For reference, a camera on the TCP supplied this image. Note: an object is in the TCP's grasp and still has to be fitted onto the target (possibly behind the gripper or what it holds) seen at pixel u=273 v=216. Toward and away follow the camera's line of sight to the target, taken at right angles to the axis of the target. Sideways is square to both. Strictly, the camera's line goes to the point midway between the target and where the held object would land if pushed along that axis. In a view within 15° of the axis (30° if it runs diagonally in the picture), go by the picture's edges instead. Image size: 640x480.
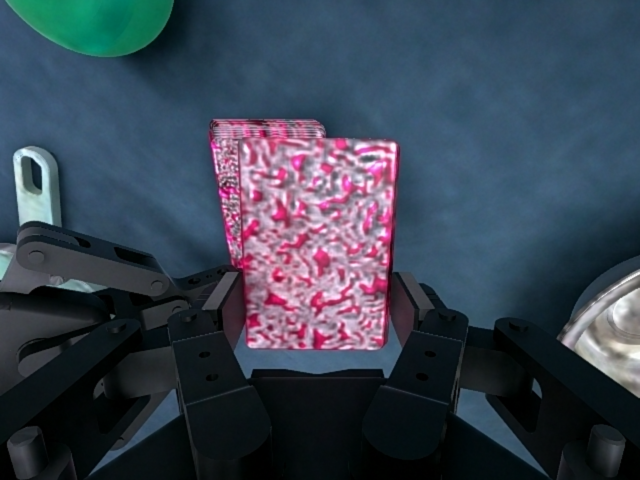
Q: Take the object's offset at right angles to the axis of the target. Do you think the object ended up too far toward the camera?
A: Yes
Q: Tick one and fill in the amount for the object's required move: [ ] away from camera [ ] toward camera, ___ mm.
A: Away from camera, 23.1 mm
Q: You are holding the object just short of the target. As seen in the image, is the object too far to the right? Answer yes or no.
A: Yes
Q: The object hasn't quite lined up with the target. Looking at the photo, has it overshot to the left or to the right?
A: It has overshot to the right.
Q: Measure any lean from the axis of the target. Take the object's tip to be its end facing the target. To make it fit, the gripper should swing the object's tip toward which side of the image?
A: Right
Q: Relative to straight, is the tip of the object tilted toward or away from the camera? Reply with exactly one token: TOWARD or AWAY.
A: AWAY
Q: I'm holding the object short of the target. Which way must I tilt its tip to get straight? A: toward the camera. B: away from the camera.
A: A
